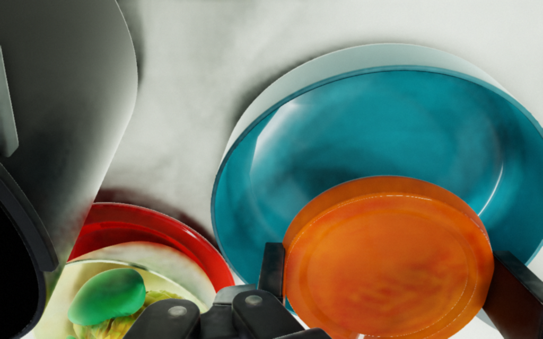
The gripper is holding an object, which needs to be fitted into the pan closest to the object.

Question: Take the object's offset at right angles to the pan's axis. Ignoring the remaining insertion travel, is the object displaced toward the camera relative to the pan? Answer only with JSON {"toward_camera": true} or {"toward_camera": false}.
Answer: {"toward_camera": false}
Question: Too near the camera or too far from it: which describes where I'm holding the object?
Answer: Too far from it.
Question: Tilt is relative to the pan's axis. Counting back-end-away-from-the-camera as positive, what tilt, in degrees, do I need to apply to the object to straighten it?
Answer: 4 degrees
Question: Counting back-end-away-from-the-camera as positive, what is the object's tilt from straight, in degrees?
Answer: -4 degrees
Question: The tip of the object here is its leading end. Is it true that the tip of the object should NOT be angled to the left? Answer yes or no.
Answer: yes
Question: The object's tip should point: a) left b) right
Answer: b
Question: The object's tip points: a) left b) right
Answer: a
